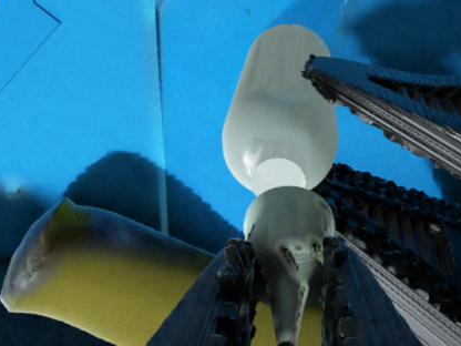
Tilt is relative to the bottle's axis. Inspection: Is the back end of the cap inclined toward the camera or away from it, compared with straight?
The back end is inclined 8° away from the camera.
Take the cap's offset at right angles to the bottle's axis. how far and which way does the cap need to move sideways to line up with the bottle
2.6 mm left
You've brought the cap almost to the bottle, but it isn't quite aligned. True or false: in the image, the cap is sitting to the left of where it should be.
False
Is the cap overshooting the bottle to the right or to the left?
right
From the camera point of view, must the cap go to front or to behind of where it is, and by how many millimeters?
To behind, 4.6 mm
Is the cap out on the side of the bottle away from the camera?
No
